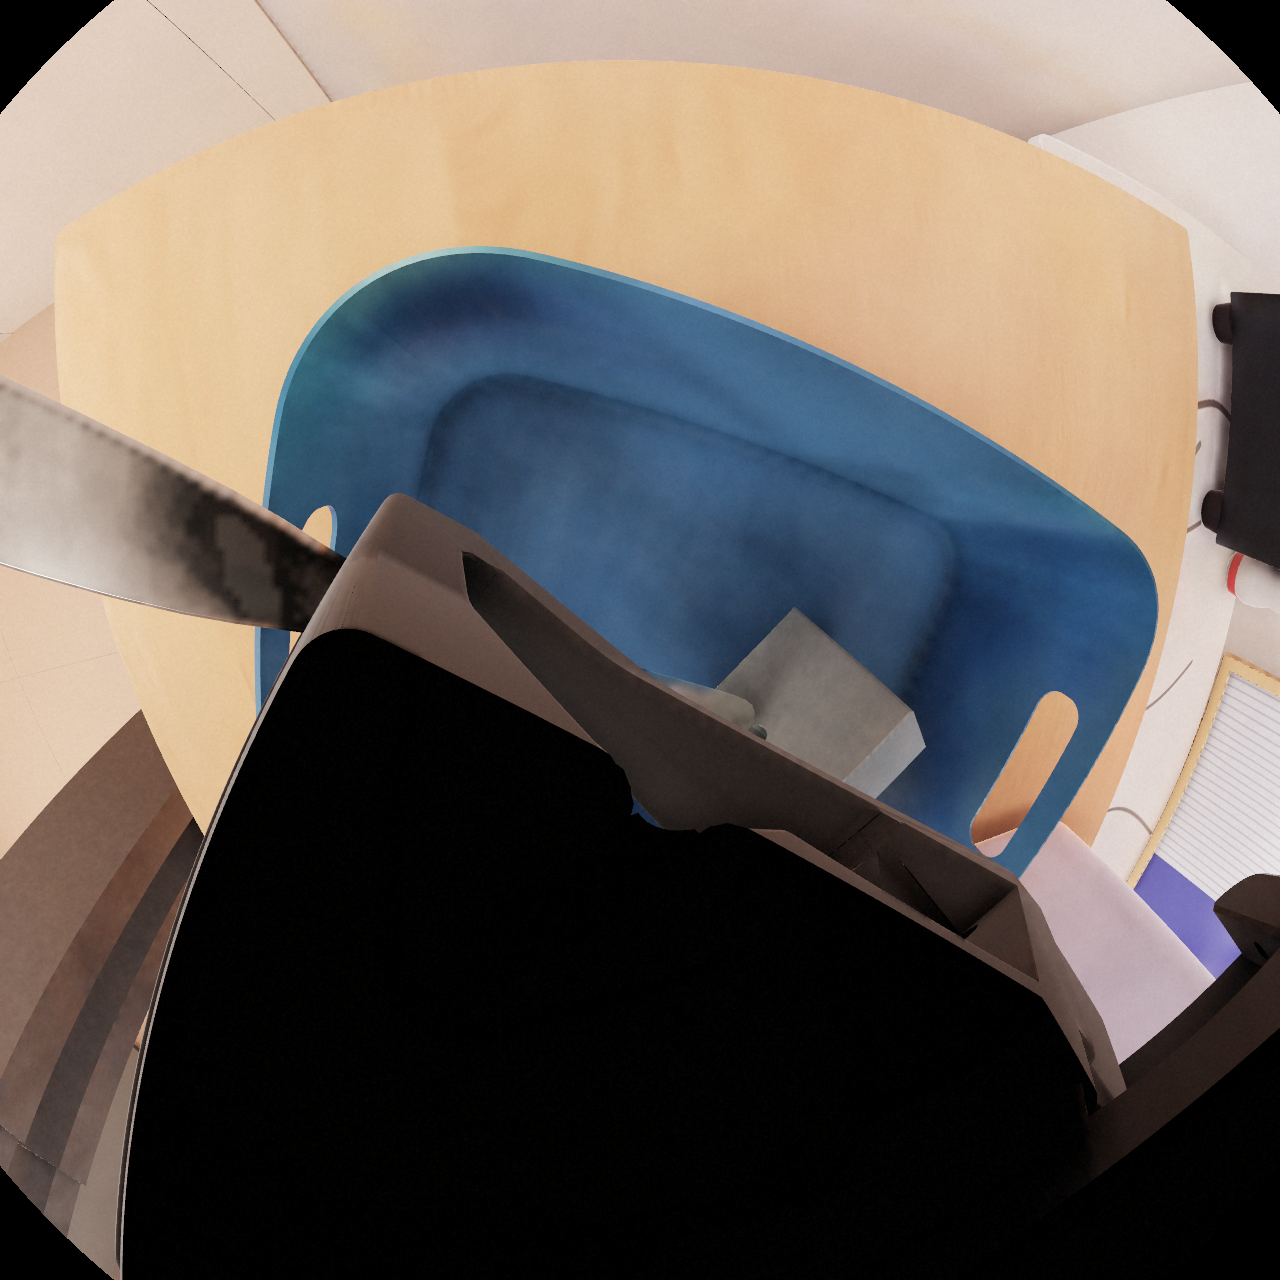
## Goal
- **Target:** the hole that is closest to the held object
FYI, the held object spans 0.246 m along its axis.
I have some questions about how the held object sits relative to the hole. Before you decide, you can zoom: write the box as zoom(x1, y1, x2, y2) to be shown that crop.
zoom(680, 670, 820, 810)
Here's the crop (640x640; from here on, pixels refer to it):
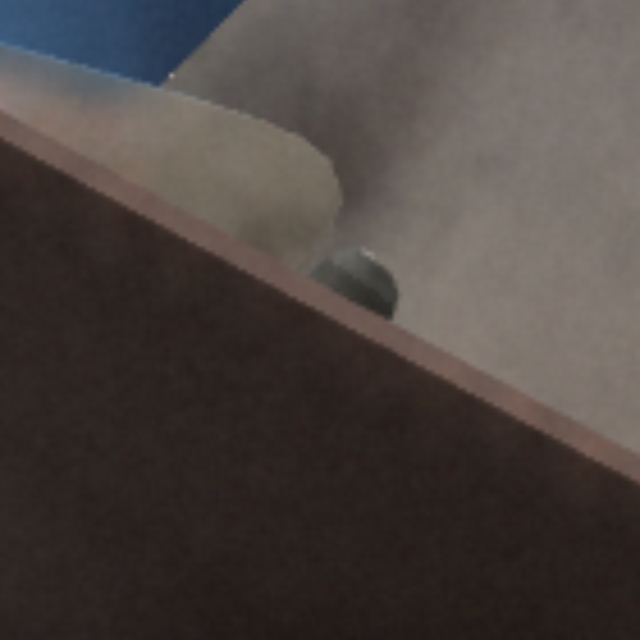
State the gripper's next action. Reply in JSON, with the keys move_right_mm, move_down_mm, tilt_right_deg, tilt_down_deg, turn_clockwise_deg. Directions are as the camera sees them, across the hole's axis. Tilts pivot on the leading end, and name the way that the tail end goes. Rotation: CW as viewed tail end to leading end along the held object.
{"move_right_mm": -0.6, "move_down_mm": 6.5, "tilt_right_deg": 1, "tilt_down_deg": -9, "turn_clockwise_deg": 0}
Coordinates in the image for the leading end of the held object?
(285, 252)
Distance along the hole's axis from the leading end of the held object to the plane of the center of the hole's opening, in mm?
1 mm
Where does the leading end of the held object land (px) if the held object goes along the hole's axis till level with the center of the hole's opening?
(289, 255)
